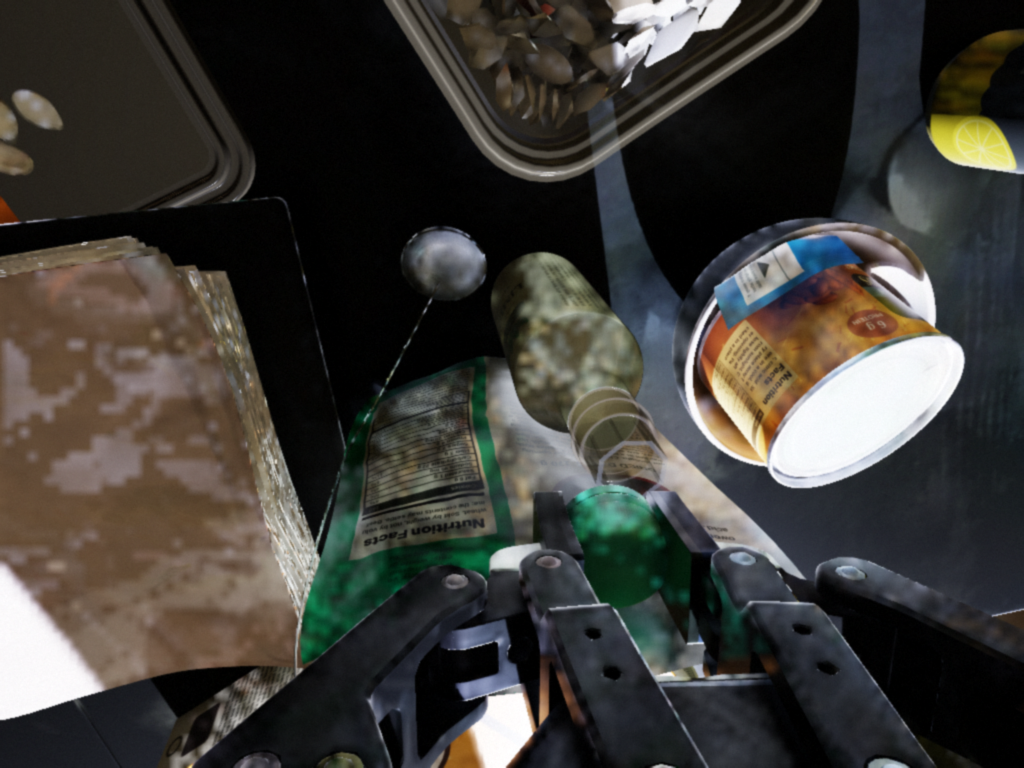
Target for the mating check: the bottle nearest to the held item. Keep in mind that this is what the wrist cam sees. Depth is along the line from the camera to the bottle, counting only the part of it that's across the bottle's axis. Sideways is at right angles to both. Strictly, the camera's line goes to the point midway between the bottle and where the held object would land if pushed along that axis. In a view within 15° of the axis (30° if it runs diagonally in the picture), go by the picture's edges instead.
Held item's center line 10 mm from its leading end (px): [613, 549]
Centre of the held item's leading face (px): [605, 524]
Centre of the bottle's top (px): [632, 471]
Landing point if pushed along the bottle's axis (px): [595, 498]
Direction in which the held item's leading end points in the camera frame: [-0.05, -0.43, 0.90]
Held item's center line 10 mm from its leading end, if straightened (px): [616, 549]
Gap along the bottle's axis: 11.6 mm
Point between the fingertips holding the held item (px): [602, 525]
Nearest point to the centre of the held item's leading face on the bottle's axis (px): [645, 496]

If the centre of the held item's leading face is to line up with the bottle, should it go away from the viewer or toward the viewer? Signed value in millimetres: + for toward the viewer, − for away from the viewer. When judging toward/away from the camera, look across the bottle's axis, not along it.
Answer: 3.1

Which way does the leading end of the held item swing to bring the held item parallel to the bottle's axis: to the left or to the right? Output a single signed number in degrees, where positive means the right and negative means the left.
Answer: -4

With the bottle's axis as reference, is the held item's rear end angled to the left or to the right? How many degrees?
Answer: 4 deg left
